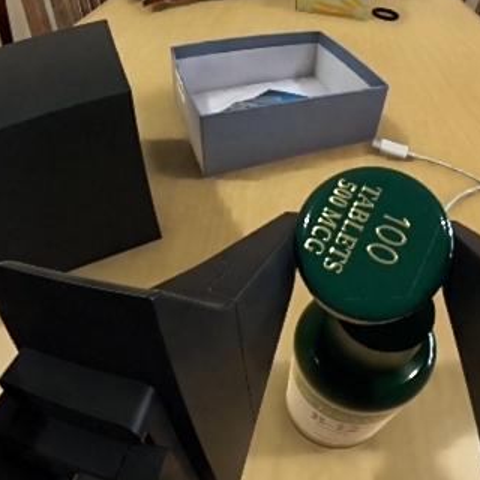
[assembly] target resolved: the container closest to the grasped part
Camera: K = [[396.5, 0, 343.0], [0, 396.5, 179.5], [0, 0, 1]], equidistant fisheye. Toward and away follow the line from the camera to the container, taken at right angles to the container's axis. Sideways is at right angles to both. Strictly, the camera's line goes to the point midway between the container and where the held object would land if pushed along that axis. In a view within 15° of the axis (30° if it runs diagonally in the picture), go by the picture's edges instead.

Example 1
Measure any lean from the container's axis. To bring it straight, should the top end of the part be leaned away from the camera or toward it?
Lean it 26 degrees away from the camera.
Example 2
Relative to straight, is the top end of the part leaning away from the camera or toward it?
It leans 26 degrees toward the camera.
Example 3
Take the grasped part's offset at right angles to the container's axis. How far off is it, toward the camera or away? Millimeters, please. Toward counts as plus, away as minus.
-5.8 mm
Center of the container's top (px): (386, 305)
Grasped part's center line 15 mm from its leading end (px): (374, 240)
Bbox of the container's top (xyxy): [334, 263, 436, 352]
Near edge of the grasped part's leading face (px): (340, 318)
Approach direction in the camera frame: [-0.16, 0.74, 0.65]
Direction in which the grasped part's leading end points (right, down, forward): [-0.02, 0.41, 0.91]
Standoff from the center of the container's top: 11.7 mm
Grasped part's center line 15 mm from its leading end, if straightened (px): (381, 219)
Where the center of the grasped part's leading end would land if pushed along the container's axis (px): (361, 278)
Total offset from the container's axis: 11.6 mm
